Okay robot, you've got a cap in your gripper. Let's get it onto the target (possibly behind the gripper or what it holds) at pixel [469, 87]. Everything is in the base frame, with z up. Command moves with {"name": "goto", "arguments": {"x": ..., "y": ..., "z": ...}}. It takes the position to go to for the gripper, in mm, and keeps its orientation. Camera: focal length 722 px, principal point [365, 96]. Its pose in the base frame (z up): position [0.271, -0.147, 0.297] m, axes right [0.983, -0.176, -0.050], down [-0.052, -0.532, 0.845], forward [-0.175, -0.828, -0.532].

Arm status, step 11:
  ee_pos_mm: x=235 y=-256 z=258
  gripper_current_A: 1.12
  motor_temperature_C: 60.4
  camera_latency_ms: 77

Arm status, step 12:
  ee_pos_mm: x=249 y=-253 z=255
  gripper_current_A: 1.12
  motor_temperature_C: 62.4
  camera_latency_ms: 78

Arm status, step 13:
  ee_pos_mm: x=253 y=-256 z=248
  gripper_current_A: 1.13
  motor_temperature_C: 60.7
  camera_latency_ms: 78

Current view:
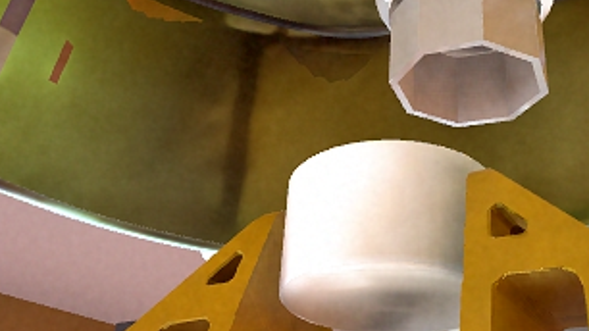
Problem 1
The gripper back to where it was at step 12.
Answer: {"name": "goto", "arguments": {"x": 249, "y": -253, "z": 255}}
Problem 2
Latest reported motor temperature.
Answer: 60.7 C
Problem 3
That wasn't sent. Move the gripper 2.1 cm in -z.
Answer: {"name": "goto", "arguments": {"x": 253, "y": -256, "z": 227}}
